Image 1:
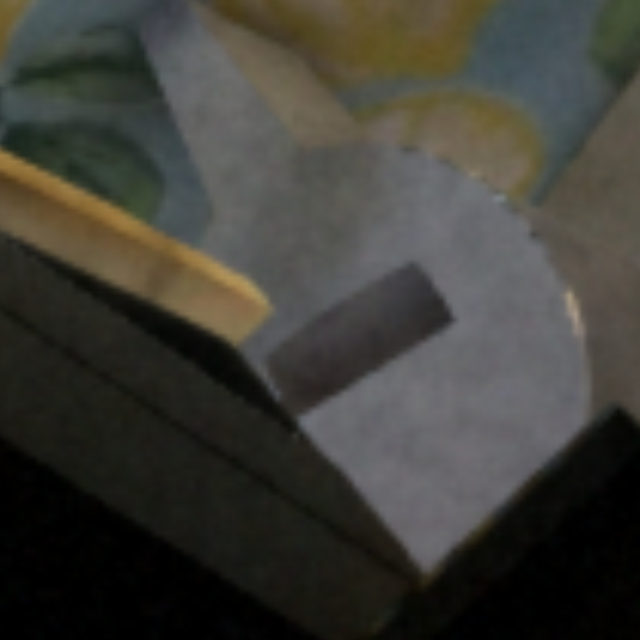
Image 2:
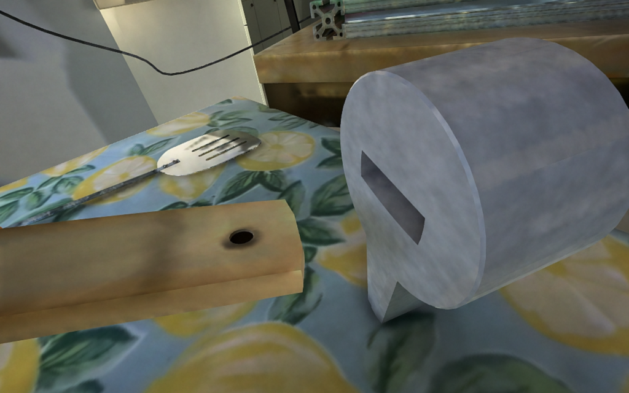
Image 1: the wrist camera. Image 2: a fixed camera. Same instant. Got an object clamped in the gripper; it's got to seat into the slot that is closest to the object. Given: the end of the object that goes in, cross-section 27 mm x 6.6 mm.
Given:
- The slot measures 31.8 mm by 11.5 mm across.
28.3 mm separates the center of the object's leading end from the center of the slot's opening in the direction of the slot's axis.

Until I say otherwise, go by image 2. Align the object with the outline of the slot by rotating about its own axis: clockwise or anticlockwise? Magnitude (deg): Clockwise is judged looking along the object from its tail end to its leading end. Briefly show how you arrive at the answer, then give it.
Across its leading end, its midline runs from x=299, y=226 to x=300, y=248
Matched to the slot, that would run from x=300, y=228 to x=299, y=246
So it's rolled about 11° anticlockwise
Answer: 11° clockwise
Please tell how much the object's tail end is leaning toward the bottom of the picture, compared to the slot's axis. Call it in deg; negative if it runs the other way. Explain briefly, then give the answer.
Leading end at x=300, y=237
50 mm back along its center line: x=49, y=271
If it were straight, that would be at x=59, y=323
The difference has a component of 52.9 px toward the top of the picture
At about 5.11 px/mm, that's 52.9 / 5.11 = 10.4 mm
Its tail end leans asin(10.4 / 50) = 12° that way, so its leading end points toward the bottom of the picture
Answer: -12
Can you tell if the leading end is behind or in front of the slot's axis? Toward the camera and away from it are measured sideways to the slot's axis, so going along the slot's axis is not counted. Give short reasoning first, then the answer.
Image 2: leading end at x=300, y=237, slot at x=387, y=194
Image 1: leading end at x=204, y=347, slot at x=351, y=338
Let g be the gap along the axis, d the offset away from image 2's camera, and s the offset downward in image 2
s ≈ 3.0 mm
In image 2 it looks 21.6 mm out along the axis: 0.91 g + 0.42 d - 0.01 s = 21.6
In image 1 it looks 10.0 mm across the axis (down is positive): -0.98 d + 0.2 s = 10.0
Solving: g = 28.2 mm, d = -9.6 mm
Answer: In front
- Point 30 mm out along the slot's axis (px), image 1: x=222, y=283
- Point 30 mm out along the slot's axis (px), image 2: x=286, y=229
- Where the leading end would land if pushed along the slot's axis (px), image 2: x=406, y=199
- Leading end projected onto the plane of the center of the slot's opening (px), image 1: x=328, y=397
